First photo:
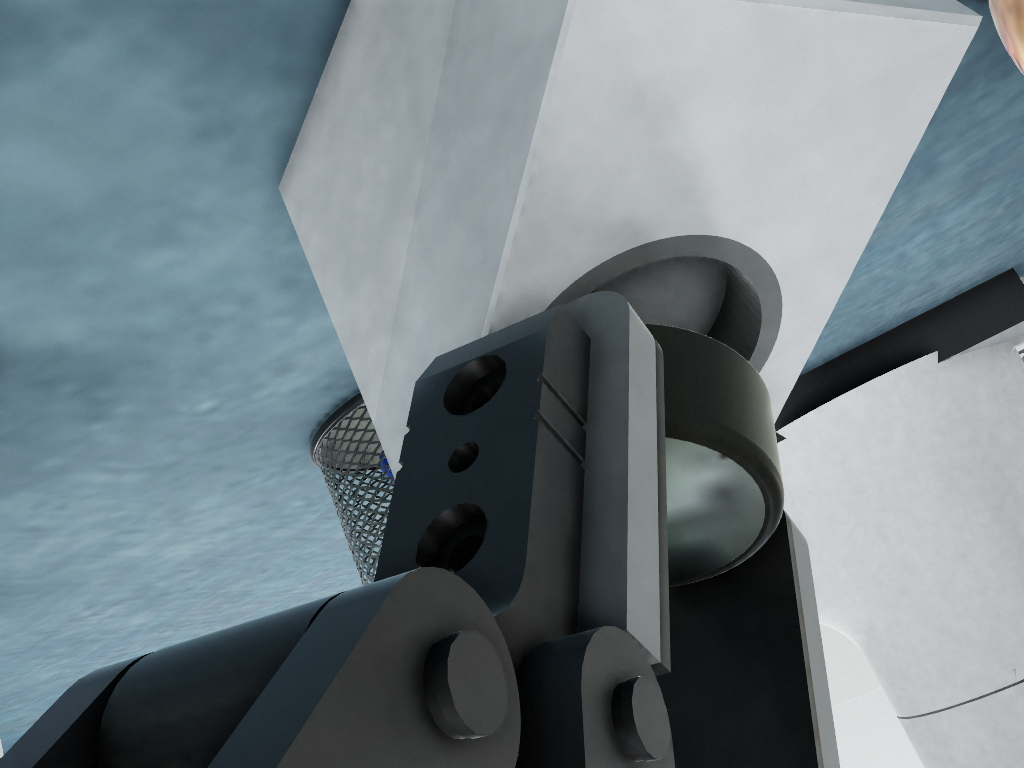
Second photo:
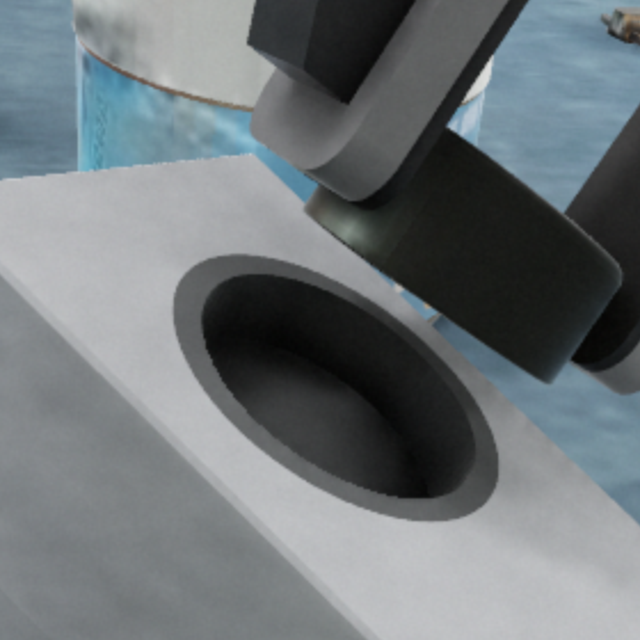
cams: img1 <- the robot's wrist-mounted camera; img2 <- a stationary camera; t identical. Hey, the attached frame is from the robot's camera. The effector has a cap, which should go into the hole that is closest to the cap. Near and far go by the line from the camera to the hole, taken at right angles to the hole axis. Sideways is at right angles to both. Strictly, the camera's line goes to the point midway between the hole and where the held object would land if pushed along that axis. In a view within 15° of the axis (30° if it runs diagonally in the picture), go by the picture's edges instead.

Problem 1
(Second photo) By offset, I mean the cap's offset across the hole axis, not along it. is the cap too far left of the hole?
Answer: no
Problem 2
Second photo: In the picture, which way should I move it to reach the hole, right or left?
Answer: left
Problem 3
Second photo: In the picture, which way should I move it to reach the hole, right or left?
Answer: left
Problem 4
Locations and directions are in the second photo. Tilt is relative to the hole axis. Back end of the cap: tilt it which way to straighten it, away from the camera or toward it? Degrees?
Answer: Toward the camera, 24°
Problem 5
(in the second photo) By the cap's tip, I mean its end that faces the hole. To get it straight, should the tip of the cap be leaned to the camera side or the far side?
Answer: Lean it 24° to the far side.
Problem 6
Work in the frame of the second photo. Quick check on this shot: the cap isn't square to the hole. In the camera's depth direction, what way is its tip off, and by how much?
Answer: Toward the camera, 24°
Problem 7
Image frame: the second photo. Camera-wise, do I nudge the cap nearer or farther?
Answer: nearer
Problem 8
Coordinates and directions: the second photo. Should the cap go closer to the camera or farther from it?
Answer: Closer
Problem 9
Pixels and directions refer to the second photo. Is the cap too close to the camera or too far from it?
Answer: Too far
